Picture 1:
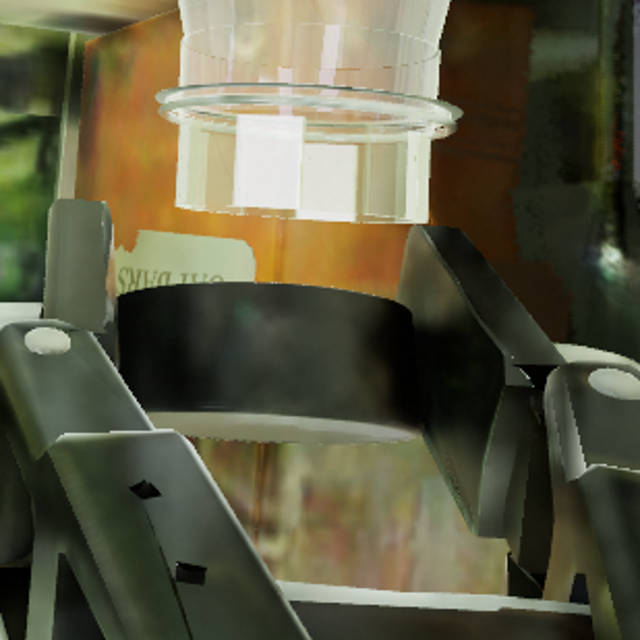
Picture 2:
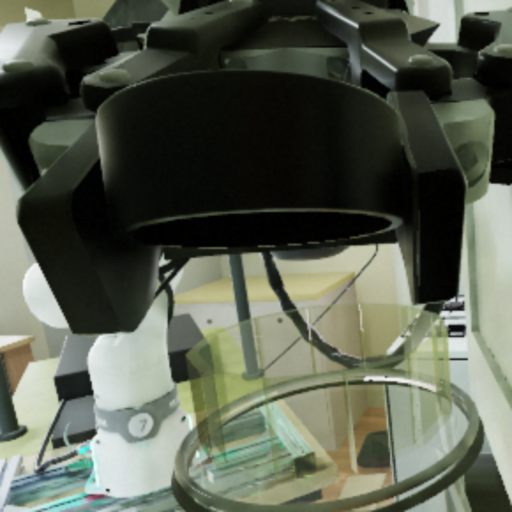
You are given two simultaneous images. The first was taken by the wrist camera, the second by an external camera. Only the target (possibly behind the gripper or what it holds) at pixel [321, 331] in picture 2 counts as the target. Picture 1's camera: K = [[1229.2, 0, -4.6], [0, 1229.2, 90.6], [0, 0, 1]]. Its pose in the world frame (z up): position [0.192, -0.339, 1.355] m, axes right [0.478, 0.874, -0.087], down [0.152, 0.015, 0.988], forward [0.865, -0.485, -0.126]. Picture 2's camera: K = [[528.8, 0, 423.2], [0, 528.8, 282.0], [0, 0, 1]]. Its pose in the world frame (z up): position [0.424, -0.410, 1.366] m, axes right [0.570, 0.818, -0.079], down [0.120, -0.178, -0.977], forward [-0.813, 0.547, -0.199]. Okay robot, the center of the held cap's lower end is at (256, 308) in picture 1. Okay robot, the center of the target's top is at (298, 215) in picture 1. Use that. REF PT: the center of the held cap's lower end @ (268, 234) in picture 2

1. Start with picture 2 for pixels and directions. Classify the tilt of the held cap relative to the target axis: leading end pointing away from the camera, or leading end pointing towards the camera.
Towards

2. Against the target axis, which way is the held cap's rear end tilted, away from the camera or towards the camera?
Away

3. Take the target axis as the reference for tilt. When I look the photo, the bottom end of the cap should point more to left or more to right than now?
right

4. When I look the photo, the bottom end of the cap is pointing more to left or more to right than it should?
left

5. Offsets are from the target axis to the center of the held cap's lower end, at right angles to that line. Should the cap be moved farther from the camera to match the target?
No

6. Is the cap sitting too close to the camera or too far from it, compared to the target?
Too far
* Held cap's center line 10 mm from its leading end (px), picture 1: (257, 387)
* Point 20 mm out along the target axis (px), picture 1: (289, 364)
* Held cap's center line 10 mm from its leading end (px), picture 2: (263, 163)
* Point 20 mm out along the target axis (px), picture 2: (302, 178)
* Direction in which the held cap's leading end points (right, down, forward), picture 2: [0.07, 1.00, -0.01]
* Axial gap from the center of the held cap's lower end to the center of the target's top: 12.8 mm
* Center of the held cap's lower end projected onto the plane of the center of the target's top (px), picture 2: (280, 322)
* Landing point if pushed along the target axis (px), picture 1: (262, 210)
